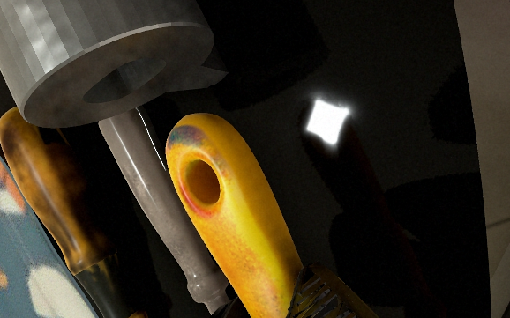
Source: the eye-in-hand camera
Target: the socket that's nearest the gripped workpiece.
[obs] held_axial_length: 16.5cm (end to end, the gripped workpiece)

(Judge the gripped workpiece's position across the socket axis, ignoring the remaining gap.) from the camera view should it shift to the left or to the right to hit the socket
to the left
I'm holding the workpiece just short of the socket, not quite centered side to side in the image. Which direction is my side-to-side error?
Rightward.
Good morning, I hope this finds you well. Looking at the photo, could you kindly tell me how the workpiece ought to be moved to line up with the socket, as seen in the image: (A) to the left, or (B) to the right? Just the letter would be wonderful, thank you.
A
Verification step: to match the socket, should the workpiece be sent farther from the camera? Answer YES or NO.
YES
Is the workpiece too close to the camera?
Yes.
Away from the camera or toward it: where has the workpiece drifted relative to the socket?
Toward it
